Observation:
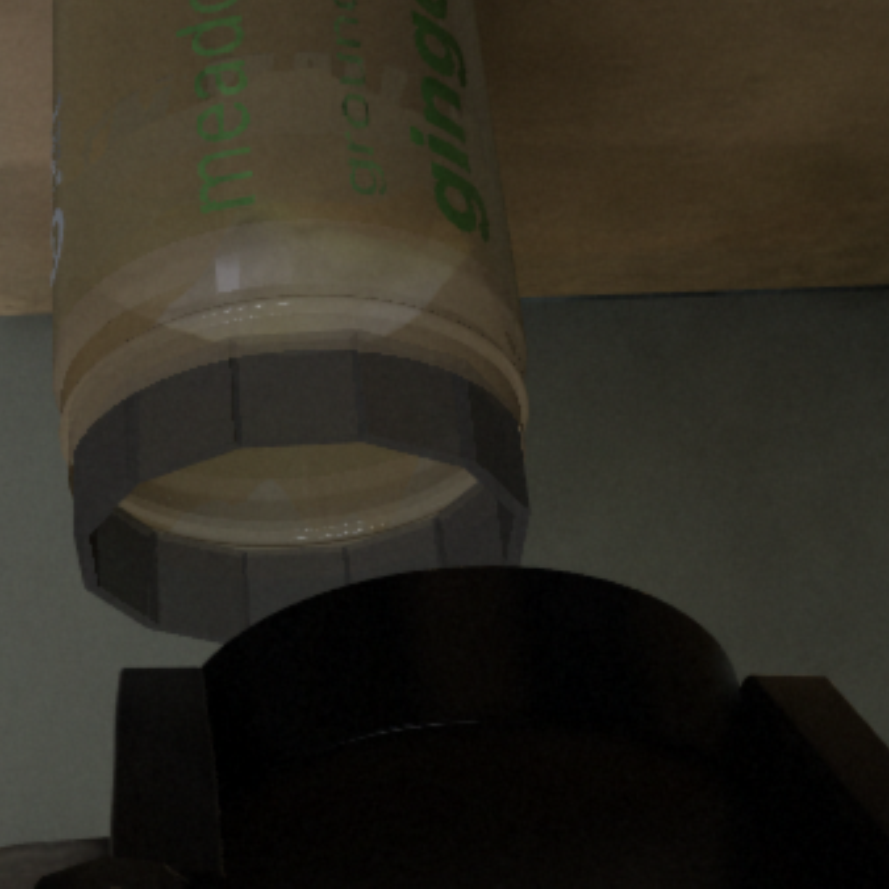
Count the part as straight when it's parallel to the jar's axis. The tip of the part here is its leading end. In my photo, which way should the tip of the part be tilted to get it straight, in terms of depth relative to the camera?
Toward the camera
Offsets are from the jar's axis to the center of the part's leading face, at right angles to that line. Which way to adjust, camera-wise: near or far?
Far.
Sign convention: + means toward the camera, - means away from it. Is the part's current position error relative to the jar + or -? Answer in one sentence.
The error is +.
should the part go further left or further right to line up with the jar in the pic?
further left
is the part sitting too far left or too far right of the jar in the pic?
too far right
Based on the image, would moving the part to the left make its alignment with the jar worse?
No
